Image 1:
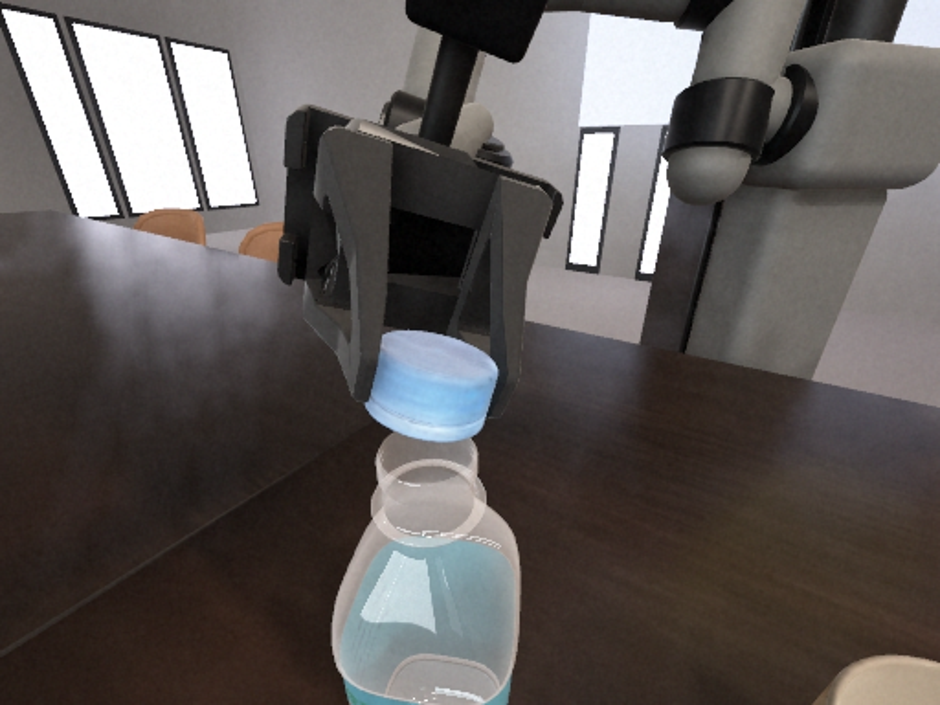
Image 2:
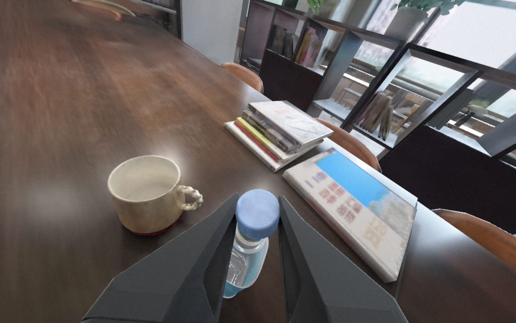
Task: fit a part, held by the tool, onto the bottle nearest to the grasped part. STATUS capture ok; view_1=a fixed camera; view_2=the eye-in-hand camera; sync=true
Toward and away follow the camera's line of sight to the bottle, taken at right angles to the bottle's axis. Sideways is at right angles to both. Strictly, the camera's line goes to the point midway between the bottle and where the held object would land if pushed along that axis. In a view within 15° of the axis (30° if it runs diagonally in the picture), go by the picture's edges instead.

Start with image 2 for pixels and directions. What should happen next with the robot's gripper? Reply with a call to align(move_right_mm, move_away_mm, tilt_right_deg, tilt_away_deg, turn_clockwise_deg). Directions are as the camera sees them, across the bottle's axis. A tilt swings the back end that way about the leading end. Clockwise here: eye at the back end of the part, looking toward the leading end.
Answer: align(-0.4, 0.5, 13, 9, 0)
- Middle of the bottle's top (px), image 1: (427, 451)
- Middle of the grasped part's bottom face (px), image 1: (424, 408)
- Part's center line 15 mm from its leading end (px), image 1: (438, 354)
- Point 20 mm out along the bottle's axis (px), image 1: (424, 385)
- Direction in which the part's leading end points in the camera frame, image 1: [-0.26, 0.91, 0.31]
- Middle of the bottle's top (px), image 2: (253, 224)
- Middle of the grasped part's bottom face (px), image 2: (257, 217)
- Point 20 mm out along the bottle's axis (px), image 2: (260, 212)
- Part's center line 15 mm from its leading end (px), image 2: (257, 207)
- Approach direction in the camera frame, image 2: [-0.28, 0.71, 0.65]
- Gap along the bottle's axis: 13.2 mm
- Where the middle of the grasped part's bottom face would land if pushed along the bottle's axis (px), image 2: (253, 225)
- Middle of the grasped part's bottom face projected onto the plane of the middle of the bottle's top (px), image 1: (426, 450)
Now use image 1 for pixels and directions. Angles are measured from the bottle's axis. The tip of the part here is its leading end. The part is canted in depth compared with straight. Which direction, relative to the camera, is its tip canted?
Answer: Toward the camera
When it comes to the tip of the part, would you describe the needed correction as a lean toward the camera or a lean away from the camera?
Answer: Away
